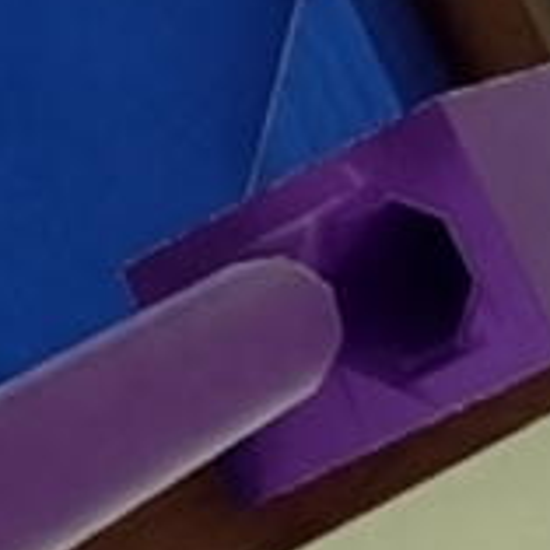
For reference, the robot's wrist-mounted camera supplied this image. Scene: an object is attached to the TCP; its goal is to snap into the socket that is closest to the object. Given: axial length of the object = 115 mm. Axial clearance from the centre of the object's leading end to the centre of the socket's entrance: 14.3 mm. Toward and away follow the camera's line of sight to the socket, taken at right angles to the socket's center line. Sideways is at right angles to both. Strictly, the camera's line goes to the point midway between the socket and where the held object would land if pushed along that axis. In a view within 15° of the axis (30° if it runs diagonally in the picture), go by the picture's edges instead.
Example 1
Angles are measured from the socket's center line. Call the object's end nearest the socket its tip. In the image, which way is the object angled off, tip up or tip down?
Tip up
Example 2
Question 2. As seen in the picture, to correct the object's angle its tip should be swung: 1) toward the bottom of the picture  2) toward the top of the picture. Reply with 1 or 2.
1
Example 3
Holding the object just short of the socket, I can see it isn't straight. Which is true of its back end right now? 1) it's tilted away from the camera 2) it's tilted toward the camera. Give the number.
2
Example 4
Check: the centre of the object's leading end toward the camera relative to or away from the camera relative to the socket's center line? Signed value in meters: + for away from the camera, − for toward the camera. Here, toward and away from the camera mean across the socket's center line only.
-0.0004
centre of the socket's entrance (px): (387, 284)
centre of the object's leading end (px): (293, 316)
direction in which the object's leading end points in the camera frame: [0.40, -0.18, 0.90]
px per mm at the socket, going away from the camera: 12.5
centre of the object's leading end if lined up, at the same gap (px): (289, 323)
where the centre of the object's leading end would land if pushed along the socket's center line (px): (391, 277)
